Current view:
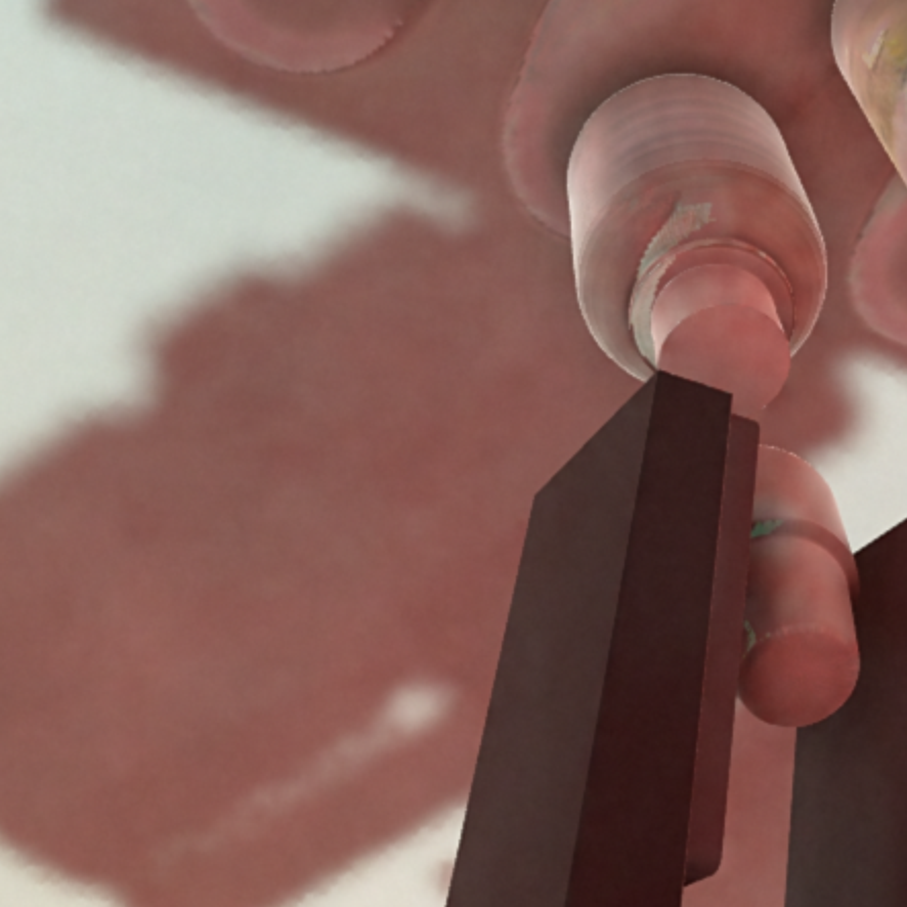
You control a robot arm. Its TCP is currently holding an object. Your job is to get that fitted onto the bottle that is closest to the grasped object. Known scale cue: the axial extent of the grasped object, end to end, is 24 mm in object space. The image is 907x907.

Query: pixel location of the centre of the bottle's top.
[724, 364]

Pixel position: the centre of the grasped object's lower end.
[737, 535]

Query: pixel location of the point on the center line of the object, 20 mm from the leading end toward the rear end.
[788, 652]

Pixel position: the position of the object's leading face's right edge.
[836, 506]

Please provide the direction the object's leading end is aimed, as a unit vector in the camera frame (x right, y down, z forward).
[-0.24, -0.37, 0.90]

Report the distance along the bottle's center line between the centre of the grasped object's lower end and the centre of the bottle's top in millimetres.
24 mm

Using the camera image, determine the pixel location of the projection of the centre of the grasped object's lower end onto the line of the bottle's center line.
[753, 488]

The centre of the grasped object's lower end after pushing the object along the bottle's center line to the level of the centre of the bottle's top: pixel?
[710, 407]

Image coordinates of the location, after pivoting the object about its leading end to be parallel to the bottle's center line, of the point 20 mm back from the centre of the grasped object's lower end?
[765, 671]

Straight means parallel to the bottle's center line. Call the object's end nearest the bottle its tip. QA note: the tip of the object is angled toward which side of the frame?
Left

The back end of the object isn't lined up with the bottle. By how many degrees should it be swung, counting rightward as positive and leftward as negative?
-6°

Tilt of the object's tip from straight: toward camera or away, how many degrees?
Away, 4°

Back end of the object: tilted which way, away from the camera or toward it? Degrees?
Toward the camera, 4°

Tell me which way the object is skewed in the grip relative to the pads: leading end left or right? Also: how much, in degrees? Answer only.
0°

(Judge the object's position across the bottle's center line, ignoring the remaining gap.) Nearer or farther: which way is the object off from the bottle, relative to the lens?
Farther

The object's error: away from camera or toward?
Away from the camera.

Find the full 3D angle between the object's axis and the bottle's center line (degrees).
7°
